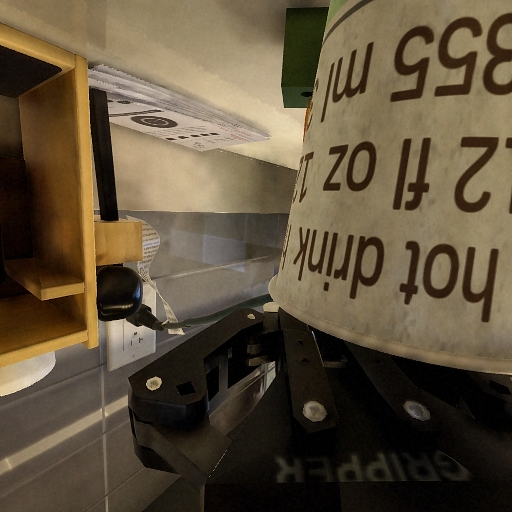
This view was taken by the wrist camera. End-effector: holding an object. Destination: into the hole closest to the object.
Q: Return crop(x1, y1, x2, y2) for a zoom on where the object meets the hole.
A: crop(260, 60, 360, 160)
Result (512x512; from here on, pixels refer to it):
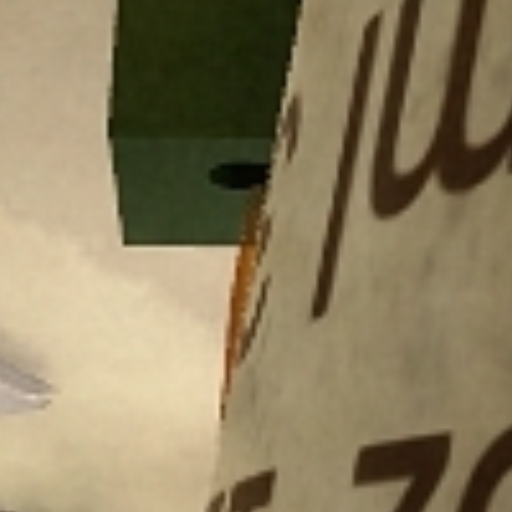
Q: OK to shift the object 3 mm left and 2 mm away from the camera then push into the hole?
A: No. Swing the object's rear end 6° toward the camera, pivoting on its leading end. Then make that move, and push it straight in.
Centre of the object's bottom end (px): (270, 187)
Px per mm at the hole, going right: 10.8
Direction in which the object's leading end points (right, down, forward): [0.04, -0.96, -0.29]
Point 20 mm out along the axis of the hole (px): (223, 402)
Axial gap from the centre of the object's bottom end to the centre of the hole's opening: 2 mm
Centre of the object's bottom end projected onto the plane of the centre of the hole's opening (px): (271, 168)
